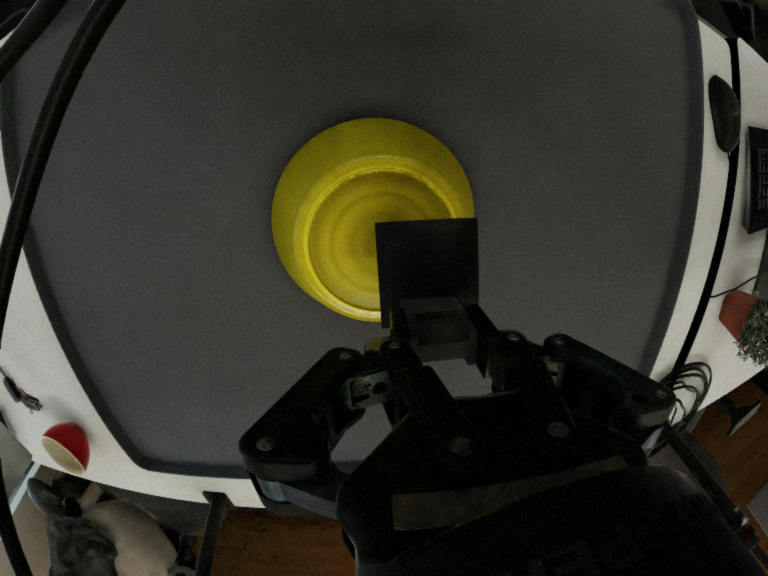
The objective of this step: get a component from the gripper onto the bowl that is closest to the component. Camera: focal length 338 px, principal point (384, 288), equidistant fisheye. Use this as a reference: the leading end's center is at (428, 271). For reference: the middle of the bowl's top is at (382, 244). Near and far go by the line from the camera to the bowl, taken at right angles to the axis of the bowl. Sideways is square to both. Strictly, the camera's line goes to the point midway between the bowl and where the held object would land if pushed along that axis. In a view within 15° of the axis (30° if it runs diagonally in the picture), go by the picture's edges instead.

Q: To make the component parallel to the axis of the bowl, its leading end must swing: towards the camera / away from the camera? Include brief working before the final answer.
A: If it were straight, the component would be seen about 26° from end-on
It's seen about 18° from end-on
Its tail end leans 26 - 18 = 8° towards the camera, so its leading end points away from the camera
Answer: Towards

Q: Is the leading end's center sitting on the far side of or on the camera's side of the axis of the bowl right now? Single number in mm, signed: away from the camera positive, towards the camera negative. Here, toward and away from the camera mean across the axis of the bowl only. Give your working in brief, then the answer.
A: Leading end at (428, 271), bowl at (382, 244)
Gap along the axis ≈ 40.0 mm
Pushed straight on, it lands at (415, 249)
Its miss has a component of 18.1 px away from the camera
Scale that way ≈ 1.38 px/mm
Offset = 18.1 / 1.38 = 13.1 mm
Answer: 13.1

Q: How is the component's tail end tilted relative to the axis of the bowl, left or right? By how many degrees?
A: 1° left
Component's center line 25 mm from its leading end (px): (435, 284)
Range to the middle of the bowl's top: 22.8 cm
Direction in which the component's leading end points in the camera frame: [-0.03, -0.31, 0.95]
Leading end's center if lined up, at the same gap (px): (389, 266)
